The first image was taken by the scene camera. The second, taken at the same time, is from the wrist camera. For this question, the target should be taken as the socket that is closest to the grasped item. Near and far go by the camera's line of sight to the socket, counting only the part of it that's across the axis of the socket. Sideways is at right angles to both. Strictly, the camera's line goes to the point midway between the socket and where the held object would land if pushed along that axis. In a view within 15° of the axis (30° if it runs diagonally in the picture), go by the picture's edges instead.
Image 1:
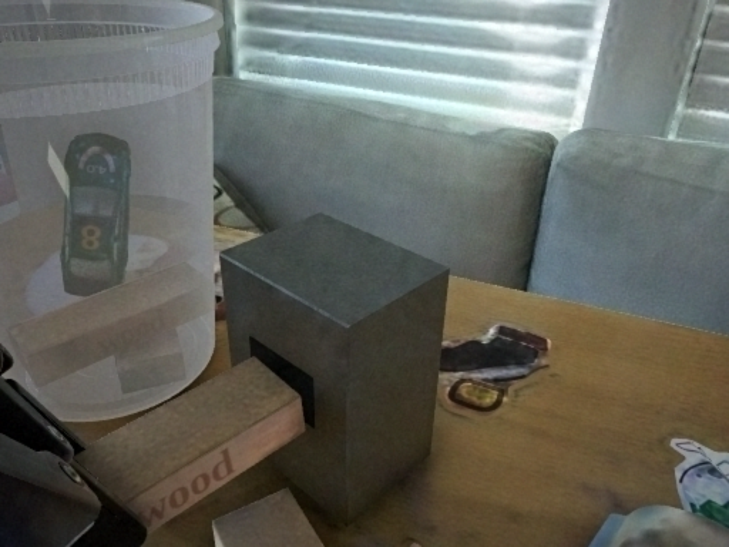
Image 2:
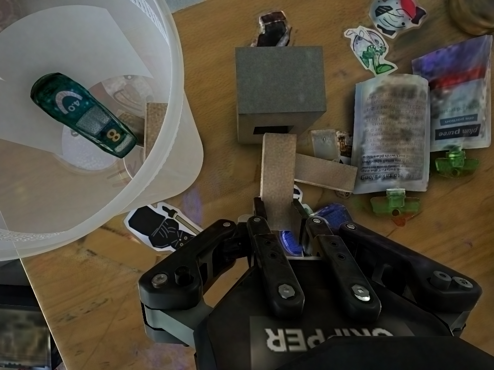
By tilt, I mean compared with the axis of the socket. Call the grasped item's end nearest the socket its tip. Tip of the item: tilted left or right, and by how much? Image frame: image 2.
Right by 6°
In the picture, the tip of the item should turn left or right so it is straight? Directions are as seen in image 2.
left
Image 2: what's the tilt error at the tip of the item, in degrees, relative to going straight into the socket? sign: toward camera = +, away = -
+3°
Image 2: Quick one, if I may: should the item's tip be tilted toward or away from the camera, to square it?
Away
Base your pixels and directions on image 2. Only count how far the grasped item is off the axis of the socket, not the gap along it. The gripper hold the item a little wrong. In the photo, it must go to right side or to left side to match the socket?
Left side
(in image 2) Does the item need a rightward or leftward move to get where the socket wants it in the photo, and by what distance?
Leftward, 5.1 mm
